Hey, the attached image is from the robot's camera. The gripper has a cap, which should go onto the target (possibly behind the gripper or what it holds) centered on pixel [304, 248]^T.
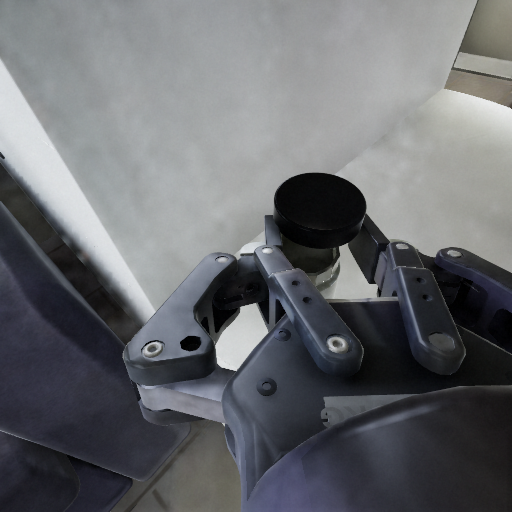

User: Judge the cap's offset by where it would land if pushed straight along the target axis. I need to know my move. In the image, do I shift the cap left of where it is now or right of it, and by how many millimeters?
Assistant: Left of it, 4.7 mm
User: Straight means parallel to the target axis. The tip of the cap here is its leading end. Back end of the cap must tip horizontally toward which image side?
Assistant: Left
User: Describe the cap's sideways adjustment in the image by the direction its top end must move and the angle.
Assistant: Left, 3°
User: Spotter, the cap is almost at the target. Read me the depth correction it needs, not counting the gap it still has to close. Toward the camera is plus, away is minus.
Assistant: +4.2 mm
